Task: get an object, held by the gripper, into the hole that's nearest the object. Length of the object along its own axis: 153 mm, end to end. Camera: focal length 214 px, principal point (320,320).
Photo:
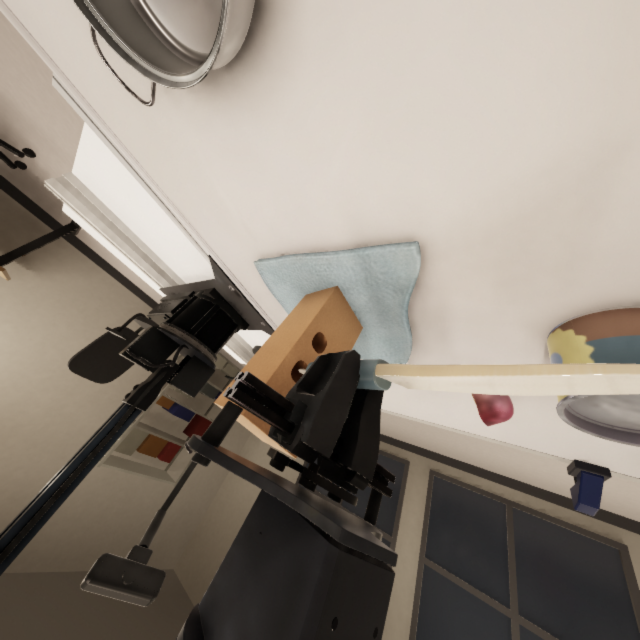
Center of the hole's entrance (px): (300,372)
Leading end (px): (302,372)
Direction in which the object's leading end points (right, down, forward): [-0.61, 0.19, 0.77]
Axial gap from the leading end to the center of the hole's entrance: 2.1 mm
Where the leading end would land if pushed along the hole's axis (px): (300,372)
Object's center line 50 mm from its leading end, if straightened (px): (361,378)

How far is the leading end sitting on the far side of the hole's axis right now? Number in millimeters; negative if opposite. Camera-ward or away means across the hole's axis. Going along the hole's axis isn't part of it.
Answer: 0.1

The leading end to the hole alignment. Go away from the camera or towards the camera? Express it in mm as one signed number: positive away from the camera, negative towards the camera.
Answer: -0.1

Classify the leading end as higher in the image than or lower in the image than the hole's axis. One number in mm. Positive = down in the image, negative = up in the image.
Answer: -0.1

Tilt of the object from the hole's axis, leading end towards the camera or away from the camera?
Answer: Away

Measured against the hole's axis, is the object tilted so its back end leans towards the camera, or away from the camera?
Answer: Towards

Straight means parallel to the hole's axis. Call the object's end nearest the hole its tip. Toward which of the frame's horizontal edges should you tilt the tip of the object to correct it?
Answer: Toward the top edge

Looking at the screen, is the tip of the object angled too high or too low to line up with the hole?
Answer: Too low
